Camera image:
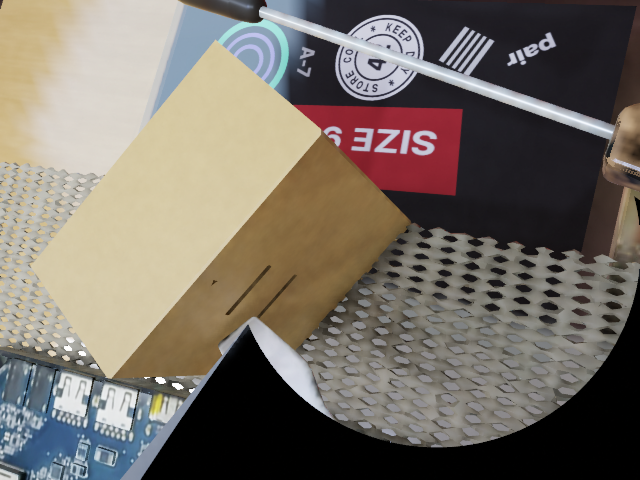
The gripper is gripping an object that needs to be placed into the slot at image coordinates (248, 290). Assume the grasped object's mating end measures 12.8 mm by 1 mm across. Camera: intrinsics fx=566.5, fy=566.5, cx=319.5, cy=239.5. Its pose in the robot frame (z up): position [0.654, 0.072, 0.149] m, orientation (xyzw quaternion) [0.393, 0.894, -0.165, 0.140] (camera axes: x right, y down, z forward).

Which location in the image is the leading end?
(234, 328)
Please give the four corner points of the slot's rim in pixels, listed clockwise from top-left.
(268, 264), (271, 266), (228, 315), (224, 314)
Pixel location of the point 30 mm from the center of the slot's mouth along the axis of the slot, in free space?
(350, 403)
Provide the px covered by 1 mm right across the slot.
5.1
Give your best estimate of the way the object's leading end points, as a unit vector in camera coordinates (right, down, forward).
[-0.63, -0.58, 0.52]
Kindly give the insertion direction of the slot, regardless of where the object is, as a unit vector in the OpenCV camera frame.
[-0.66, -0.64, 0.40]
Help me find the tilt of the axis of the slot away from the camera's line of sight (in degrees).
65°
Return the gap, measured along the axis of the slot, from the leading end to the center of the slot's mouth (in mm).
1.3 mm
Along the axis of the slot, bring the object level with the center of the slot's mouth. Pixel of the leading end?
(230, 324)
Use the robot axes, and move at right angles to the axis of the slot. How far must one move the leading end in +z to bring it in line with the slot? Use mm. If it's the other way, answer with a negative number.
4.0
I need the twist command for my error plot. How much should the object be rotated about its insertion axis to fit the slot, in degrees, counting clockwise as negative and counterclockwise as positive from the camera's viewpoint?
12°
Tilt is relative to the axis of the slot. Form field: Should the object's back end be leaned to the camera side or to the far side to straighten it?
The back end should be leaned 8° to the far side.
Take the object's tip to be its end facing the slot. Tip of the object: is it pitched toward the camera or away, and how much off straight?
Away, 8°
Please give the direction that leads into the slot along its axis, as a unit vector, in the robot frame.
[0.00, -1.00, 0.00]
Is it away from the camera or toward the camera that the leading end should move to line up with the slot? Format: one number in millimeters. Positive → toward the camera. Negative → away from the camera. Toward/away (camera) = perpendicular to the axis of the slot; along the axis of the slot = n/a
6.7
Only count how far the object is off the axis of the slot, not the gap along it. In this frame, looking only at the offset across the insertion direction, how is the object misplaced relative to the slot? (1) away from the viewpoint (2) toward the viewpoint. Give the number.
1
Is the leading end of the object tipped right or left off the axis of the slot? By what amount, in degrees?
0°
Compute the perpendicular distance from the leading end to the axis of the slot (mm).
9.9 mm
